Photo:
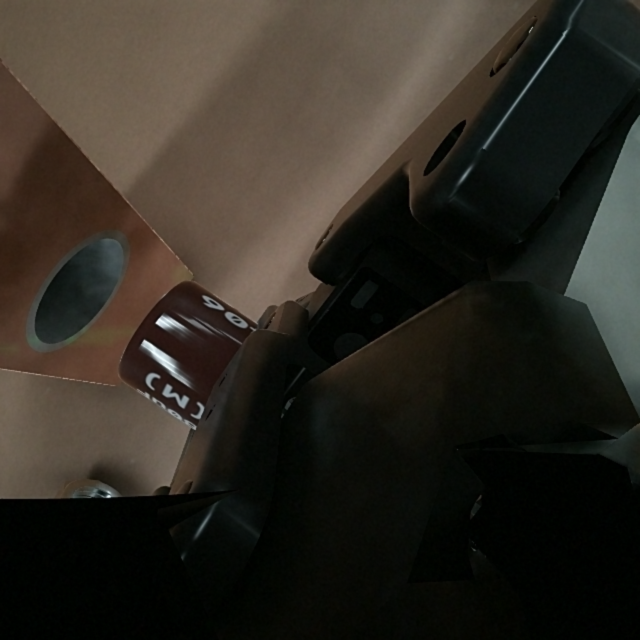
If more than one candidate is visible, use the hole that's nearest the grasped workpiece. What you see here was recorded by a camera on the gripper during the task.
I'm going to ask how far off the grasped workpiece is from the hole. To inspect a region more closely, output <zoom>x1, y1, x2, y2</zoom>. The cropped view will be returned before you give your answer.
<zoom>0, 130, 340, 470</zoom>
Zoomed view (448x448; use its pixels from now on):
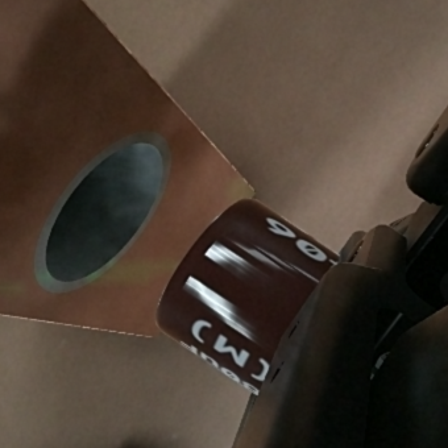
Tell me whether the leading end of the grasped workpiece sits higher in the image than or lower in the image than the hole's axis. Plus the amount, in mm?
2.2 mm higher
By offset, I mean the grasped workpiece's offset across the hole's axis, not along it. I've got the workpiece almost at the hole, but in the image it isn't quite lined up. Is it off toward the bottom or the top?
top
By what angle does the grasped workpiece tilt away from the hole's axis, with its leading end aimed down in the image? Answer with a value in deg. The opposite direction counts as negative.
-1
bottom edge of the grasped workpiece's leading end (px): (156, 326)
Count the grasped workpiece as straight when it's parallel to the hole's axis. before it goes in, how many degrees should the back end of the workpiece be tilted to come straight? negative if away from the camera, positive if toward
+5°
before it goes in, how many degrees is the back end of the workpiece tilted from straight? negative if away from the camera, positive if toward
-5°
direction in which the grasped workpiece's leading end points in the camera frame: [-0.83, -0.56, 0.01]
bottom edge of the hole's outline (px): (58, 280)
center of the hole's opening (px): (108, 213)
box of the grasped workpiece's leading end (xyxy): [151, 194, 252, 326]
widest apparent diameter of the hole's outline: 166 px
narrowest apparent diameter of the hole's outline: 74 px
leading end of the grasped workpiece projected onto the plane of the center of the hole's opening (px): (111, 200)
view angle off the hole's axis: 65 degrees
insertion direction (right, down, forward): [-0.85, -0.53, 0.09]
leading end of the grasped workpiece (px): (204, 260)
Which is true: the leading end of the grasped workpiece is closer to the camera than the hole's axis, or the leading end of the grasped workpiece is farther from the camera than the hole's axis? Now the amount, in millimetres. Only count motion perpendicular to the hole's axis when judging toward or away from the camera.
2.1 mm closer
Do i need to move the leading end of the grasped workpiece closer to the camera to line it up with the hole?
no
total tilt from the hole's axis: 5 degrees
